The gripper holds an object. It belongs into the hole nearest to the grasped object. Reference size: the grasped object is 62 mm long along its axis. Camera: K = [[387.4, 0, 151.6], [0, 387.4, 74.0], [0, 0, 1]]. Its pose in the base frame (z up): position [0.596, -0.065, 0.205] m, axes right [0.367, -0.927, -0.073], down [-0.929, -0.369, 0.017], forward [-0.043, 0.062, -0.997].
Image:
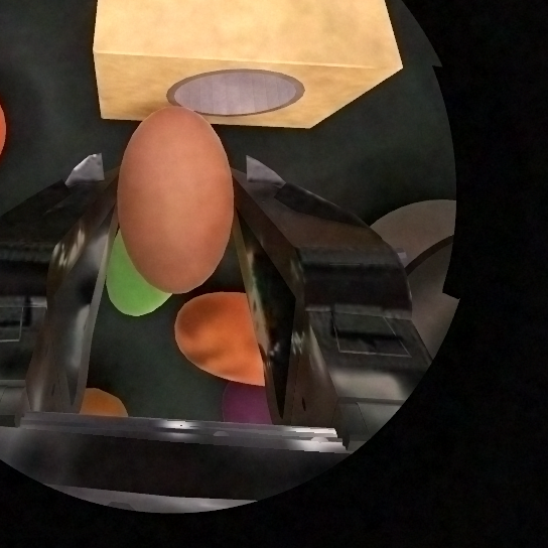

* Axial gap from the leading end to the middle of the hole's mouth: 3.8 mm
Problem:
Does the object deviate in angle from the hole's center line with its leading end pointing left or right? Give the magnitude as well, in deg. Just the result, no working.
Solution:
0°
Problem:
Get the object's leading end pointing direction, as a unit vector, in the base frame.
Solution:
[0.88, 0.36, -0.32]
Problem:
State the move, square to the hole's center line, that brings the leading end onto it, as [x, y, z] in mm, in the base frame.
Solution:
[8.4, -20.0, 0.5]
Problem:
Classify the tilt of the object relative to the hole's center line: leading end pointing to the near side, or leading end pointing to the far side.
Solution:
Near side
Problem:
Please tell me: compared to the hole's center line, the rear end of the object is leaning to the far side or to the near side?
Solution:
Far side
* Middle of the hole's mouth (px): (233, 96)
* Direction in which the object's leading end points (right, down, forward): [0.01, -0.95, 0.30]
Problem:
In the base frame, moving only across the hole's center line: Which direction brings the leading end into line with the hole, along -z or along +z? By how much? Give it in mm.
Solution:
+z, 0.5 mm
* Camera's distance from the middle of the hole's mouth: 14.7 cm
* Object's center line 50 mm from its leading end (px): (175, 253)
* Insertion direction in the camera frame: [0.02, -0.91, 0.42]
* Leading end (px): (175, 106)
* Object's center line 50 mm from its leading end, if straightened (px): (175, 254)
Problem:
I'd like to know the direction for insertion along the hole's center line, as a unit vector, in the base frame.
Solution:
[0.83, 0.34, -0.44]
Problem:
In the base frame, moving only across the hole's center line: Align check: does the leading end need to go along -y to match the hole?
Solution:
Yes
